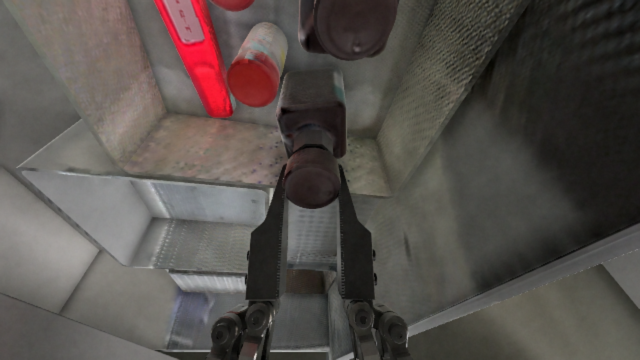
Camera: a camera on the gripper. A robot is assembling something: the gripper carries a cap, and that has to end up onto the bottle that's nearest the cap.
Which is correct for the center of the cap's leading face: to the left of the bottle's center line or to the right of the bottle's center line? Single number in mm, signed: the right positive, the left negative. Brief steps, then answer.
Leading end at (313, 170), bottle at (312, 159)
Gap along the axis ≈ 8.2 mm
Pushed straight on, it lands at (313, 159)
Its miss has a component of 0.3 px to the right
Scale that way ≈ 1.87 px/mm
Offset = 0.3 / 1.87 = 0.2 mm
=> +0.2

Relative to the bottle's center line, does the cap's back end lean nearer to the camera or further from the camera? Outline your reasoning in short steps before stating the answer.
If it were straight, the cap would be seen about 46° from end-on
It's seen about 36° from end-on
Its back end leans 46 - 36 = 10° nearer to the camera, so its leading end points further from the camera
=> nearer

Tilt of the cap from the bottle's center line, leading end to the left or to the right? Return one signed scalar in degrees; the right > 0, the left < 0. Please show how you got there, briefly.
Leading end at (313, 170)
10 mm back along its center line: (312, 182)
If it were straight, that would be at (312, 185)
The difference has a component of 0.5 px to the left
At about 2.08 px/mm, that's 0.5 / 2.08 = 0.2 mm
Its back end leans asin(0.2 / 10) = 1° that way, so its leading end points to the right
=> +1

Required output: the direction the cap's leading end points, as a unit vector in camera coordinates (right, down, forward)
[0.01, -0.62, 0.78]

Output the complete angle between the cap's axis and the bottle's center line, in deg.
10
